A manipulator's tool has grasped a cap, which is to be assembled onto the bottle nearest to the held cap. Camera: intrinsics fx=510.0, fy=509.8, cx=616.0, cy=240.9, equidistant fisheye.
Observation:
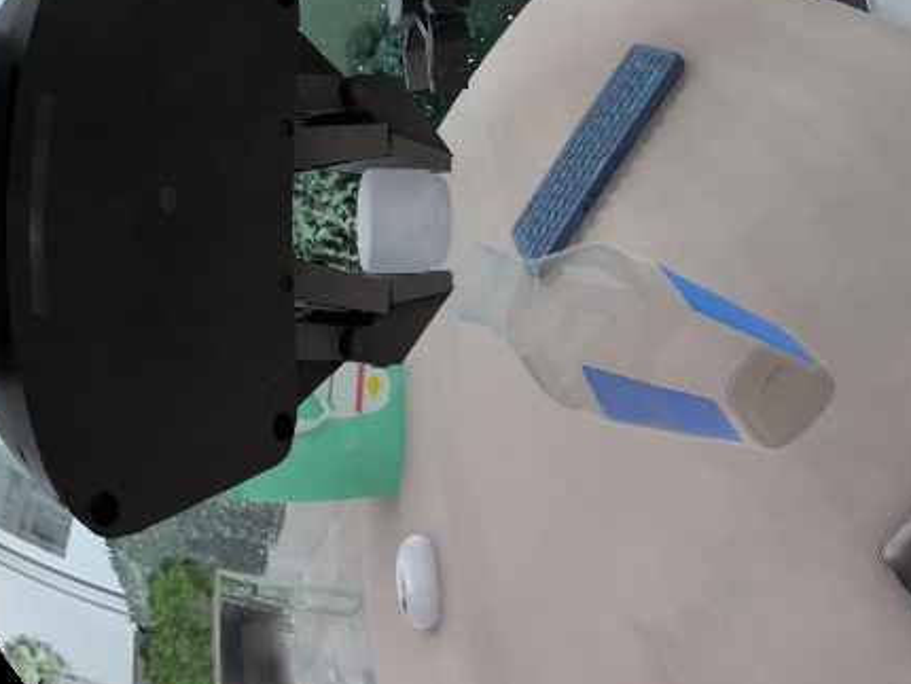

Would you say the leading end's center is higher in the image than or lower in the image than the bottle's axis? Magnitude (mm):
higher, 13.9 mm
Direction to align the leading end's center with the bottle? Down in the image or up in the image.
down
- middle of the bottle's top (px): (471, 281)
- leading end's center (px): (438, 220)
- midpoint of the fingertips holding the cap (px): (415, 222)
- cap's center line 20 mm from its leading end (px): (377, 220)
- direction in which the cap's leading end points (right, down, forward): [0.80, -0.01, 0.60]
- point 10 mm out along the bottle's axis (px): (445, 270)
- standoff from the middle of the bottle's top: 18.3 mm
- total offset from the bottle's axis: 13.9 mm
